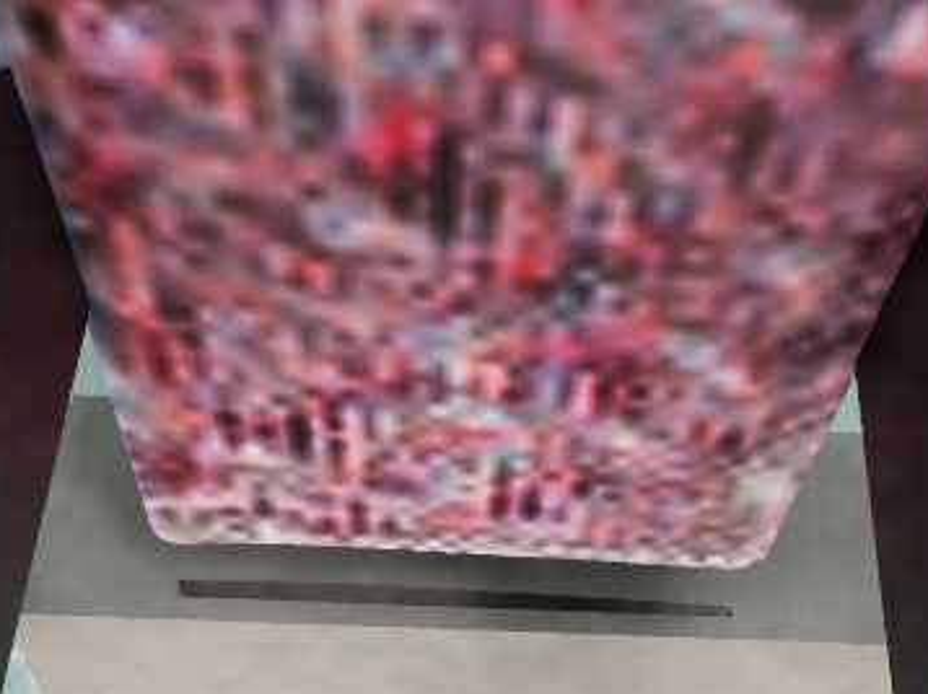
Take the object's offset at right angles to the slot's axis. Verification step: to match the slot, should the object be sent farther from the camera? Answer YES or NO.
YES
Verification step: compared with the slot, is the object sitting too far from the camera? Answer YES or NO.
NO
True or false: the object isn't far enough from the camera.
True
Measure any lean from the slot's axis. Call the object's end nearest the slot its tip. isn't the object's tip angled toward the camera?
no
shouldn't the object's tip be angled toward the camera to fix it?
yes
